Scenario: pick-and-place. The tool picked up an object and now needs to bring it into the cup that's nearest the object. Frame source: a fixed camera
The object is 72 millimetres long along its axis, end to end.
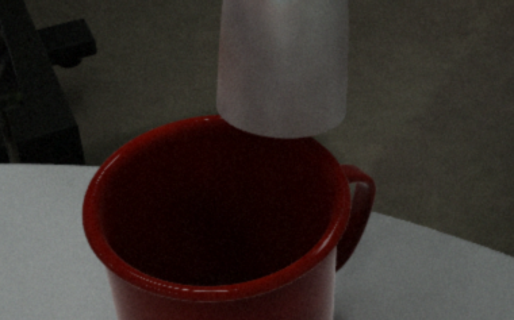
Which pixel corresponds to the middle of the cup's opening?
(214, 196)
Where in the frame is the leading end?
(280, 108)
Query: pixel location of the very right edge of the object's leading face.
(345, 110)
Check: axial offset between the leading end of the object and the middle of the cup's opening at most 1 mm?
no
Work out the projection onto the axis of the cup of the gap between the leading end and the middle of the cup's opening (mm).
13.3
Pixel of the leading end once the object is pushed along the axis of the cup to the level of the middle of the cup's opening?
(281, 138)
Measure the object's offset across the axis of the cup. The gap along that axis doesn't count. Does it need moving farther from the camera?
No.
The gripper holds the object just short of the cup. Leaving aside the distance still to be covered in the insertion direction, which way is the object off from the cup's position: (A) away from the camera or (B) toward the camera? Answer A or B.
A
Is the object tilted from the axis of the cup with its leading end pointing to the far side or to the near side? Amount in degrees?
11° to the near side
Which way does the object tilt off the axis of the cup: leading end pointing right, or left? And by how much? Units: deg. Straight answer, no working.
6° left
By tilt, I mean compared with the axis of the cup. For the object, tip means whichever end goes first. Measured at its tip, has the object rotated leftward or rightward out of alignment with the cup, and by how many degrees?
Leftward, 6°
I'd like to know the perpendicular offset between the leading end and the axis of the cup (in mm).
38.0
